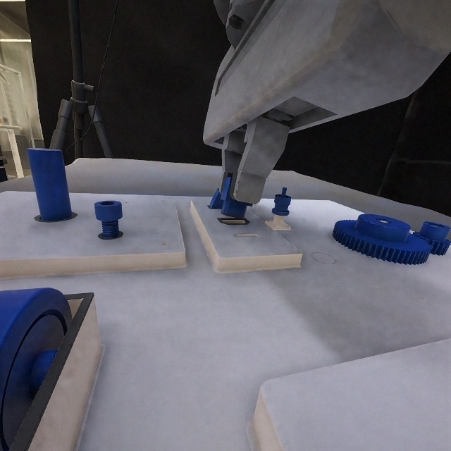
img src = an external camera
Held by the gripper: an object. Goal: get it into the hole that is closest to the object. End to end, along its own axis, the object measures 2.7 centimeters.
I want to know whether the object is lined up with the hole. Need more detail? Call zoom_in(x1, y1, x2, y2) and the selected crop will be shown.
zoom_in(180, 180, 280, 280)
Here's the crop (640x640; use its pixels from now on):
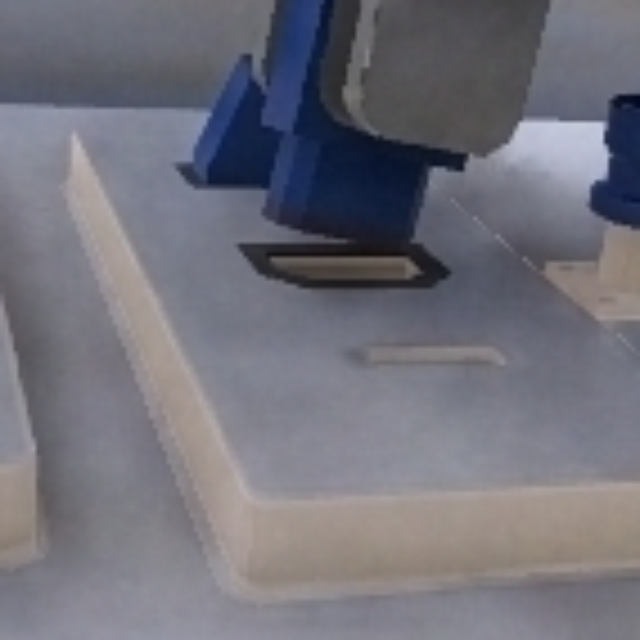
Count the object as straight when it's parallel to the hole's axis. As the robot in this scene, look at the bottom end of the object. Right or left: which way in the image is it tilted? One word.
left
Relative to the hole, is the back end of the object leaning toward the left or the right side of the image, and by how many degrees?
Toward the right side, 8 degrees
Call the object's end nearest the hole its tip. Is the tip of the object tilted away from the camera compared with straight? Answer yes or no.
no
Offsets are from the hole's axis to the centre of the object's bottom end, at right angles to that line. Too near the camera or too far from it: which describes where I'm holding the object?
Too near the camera.
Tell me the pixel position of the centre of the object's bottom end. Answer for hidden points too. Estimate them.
(338, 235)
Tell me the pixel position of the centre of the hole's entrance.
(349, 264)
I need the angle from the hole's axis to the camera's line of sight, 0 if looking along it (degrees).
71
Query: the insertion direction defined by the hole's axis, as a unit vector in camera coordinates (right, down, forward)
[-0.09, 0.93, 0.35]
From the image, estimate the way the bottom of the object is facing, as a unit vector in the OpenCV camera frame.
[-0.23, 0.96, 0.17]
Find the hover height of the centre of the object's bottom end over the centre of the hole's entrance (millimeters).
4
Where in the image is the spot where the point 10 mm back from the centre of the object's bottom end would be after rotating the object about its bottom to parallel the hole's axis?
(347, 151)
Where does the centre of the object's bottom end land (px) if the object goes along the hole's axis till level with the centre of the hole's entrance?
(334, 271)
